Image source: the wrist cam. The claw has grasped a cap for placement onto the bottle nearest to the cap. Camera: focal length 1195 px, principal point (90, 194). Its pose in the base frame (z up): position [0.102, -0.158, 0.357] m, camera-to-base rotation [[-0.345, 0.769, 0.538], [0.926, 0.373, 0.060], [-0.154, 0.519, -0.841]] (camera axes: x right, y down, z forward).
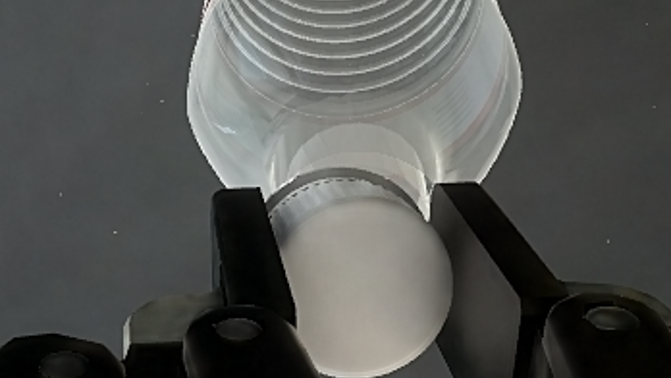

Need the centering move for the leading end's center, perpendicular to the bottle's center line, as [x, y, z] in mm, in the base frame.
[1.5, 4.7, 0.0]
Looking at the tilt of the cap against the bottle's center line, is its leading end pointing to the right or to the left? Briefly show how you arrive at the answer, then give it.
Leading end at (335, 257)
10 mm back along its center line: (349, 277)
If it were straight, that would be at (337, 298)
The difference has a component of 13.4 px to the right
At about 7.44 px/mm, that's 13.4 / 7.44 = 1.8 mm
Its rear end leans asin(1.8 / 10) = 10° that way, so its leading end points to the left
So: left
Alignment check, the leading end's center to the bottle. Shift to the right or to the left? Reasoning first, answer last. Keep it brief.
Leading end at (335, 257), bottle at (357, 226)
Gap along the axis ≈ 13.7 mm
Pushed straight on, it lands at (334, 208)
Its miss has a component of 22.3 px to the left
Scale that way ≈ 6.59 px/mm
Offset = 22.3 / 6.59 = 3.4 mm
So: right
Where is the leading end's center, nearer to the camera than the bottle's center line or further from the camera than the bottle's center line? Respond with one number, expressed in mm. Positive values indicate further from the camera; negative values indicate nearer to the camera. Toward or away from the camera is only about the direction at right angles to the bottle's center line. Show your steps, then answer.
Leading end at (335, 257), bottle at (357, 226)
Gap along the axis ≈ 13.7 mm
Pushed straight on, it lands at (334, 208)
Its miss has a component of 19.7 px nearer to the camera
Scale that way ≈ 5.45 px/mm
Offset = 19.7 / 5.45 = 3.6 mm
So: -3.6
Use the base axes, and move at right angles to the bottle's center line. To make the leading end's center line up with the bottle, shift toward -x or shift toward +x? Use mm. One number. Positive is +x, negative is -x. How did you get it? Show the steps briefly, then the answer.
Move to the right ≈ 3.4 mm, along [-0.48, 0.87, 0.00]
Move further from the camera ≈ 3.6 mm, along [0.87, 0.48, 0.00]
x: 3.4 × -0.48 + 3.6 × 0.87 = 1.5 mm
So: 1.5
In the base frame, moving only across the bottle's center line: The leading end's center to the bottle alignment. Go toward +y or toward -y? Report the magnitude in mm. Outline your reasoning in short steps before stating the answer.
Move to the right ≈ 3.4 mm, along [-0.48, 0.87, 0.00]
Move further from the camera ≈ 3.6 mm, along [0.87, 0.48, 0.00]
y: 3.4 × 0.87 + 3.6 × 0.48 = 4.7 mm
So: 4.7 mm +y
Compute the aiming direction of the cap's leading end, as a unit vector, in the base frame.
[0.36, -0.01, -0.93]
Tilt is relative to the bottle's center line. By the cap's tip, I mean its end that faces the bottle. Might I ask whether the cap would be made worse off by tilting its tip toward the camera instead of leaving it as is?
No
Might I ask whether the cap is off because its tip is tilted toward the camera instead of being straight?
No
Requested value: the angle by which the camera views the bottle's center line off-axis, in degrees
33
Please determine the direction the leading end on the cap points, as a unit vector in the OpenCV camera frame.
[0.01, -0.21, 0.98]
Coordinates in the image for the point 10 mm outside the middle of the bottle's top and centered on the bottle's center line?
(359, 263)
